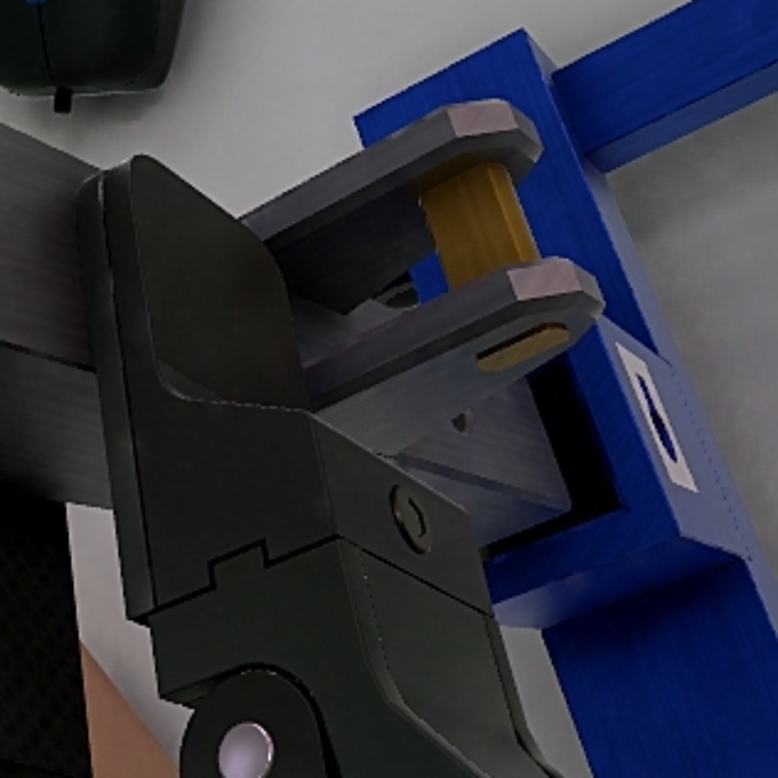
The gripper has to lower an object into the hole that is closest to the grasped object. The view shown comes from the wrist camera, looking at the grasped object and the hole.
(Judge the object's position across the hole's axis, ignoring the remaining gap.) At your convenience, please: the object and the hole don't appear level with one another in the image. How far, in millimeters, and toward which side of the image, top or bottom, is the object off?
Toward the bottom, 2 mm
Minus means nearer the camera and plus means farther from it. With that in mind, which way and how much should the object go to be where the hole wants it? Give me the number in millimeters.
-3 mm
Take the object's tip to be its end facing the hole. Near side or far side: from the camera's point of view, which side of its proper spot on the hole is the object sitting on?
Far side
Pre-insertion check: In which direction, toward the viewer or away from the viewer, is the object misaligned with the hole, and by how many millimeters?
Away from the viewer, 3 mm
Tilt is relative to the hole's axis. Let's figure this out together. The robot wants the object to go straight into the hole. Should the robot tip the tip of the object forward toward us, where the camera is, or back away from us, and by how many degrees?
Back away from us, 4 degrees.
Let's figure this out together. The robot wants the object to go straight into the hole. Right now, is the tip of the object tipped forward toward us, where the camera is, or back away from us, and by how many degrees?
Forward toward us, 4 degrees.
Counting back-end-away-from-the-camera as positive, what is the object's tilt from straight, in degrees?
4 degrees
